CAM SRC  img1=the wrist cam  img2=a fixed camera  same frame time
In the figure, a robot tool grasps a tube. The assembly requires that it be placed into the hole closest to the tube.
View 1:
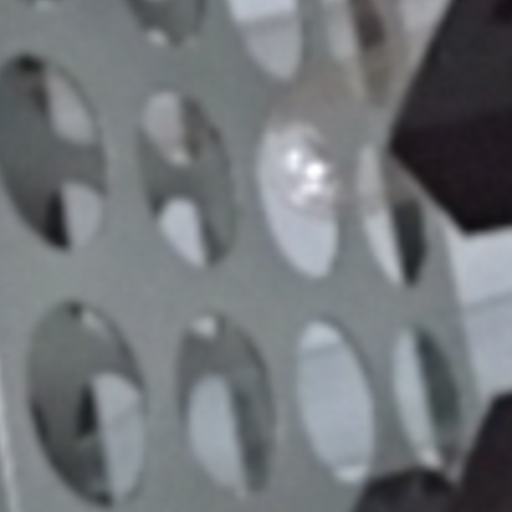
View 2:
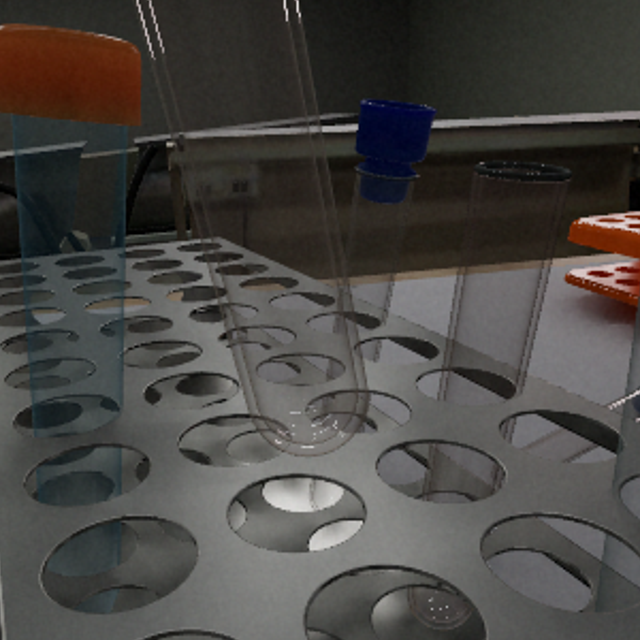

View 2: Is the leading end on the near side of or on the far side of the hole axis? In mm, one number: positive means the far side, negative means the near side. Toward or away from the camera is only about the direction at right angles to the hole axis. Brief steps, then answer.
View 2: leading end at (318, 446), hole at (296, 510)
View 1: leading end at (282, 166), hole at (188, 178)
Let g be the gap along the axis, d the offset away from view 2's camera, and s the offset to the right in view 2
s ≈ 3.1 mm
In view 2 it looks 8.0 mm out along the axis: 0.82 g + 0.57 d - 0.01 s = 8.0
In view 1 it looks 1.5 mm across the axis (down is positive): -0.77 d + 0.64 s = 1.5
Solving: g = 9.4 mm, d = 0.6 mm
Answer: 0.6
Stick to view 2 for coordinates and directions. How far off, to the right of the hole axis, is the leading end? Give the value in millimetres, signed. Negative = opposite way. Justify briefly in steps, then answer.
Leading end at (318, 446), hole at (296, 510)
Gap along the axis ≈ 9.3 mm
Pushed straight in, it lands at (319, 506)
Its miss has a component of 23.1 px right
Scale that way ≈ 7.43 px/mm
Offset = 23.1 / 7.43 = 3.1 mm
Answer: 3.1
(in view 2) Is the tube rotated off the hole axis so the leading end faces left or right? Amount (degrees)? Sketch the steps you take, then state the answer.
Leading end at (318, 446)
30 mm back along its center line: (265, 214)
If it were straight, that would be at (316, 205)
The difference has a component of 51.0 px left
At about 9.23 px/mm, that's 51.0 / 9.23 = 5.5 mm
Its rear end leans asin(5.5 / 30) = 11° that way, so its leading end points right
Answer: right, 11°
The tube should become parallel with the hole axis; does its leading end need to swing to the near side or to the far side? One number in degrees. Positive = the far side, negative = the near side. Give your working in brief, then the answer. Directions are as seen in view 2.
If it were straight, the tube would be seen about 61° from end-on
It's seen about 59° from end-on
Its rear end leans 61 - 59 = 2° to the near side, so its leading end points to the far side
Answer: -2
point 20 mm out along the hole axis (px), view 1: (359, 130)
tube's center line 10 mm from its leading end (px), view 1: (358, 137)
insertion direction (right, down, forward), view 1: [-0.91, 0.29, 0.29]
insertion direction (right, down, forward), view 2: [0.04, 0.90, 0.43]
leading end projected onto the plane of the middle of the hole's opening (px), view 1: (206, 188)
